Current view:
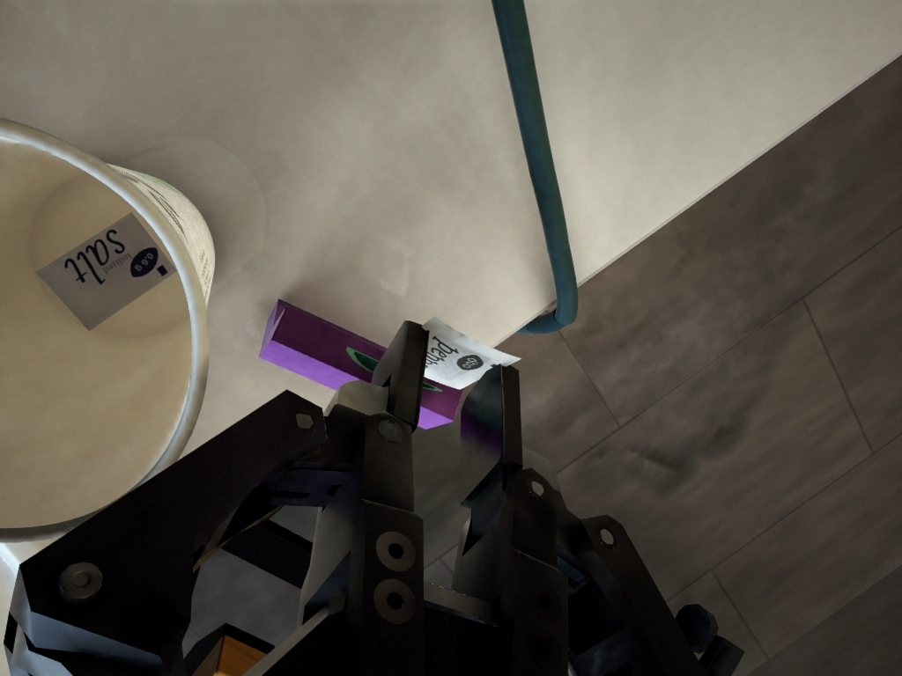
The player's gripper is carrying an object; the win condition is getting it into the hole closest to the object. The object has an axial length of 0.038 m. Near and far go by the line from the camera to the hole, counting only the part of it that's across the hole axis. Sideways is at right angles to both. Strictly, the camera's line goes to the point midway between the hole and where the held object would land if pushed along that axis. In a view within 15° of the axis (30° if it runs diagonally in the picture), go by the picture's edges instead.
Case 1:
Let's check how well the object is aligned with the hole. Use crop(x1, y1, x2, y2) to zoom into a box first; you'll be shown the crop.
crop(280, 280, 490, 490)
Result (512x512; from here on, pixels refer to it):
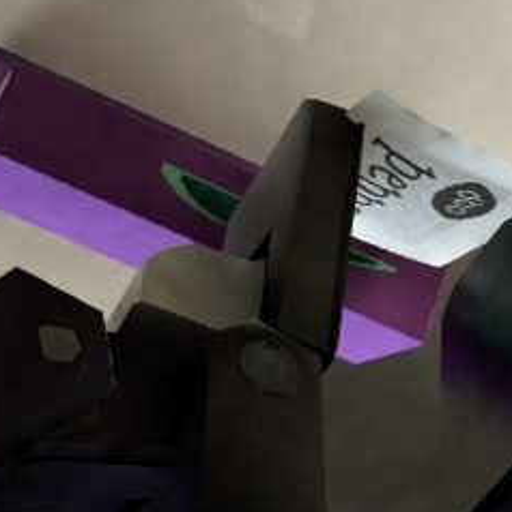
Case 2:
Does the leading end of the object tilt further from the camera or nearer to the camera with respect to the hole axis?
nearer
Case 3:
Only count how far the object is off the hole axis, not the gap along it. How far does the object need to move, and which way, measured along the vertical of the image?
4.0 mm toward the top
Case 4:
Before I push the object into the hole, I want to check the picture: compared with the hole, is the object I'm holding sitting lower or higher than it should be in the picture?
lower
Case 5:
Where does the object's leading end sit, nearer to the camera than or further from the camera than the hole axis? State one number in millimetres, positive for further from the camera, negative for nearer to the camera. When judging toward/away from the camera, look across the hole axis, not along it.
7.6
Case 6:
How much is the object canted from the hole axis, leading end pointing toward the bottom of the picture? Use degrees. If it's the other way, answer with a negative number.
2
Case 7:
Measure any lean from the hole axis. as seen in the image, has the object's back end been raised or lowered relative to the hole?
it's been raised.
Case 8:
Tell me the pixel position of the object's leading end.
[347, 229]
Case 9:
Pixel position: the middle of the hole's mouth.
[277, 231]
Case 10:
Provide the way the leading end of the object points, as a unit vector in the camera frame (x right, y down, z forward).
[-0.42, 0.29, 0.86]
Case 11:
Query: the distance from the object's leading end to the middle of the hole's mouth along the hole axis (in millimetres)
2.6 mm
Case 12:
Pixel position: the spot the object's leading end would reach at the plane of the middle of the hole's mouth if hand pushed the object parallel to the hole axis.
[340, 233]
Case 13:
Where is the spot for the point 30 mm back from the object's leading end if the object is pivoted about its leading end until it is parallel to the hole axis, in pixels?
[447, 180]
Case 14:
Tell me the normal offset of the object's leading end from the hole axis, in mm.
8.6 mm
